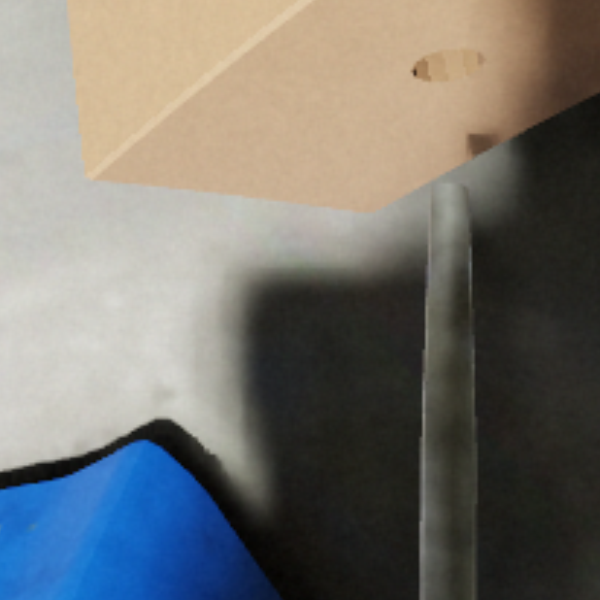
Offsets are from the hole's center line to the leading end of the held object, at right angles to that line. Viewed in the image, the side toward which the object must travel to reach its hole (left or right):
Right
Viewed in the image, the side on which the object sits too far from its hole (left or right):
Left
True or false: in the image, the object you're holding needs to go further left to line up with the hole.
False
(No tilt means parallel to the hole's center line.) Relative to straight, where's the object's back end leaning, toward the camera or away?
It's leaning away from the camera.
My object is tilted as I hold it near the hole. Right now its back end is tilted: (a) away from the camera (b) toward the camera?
a
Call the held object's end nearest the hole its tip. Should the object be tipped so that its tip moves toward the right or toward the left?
Its tip should move toward the left.
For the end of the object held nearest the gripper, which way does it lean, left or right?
left
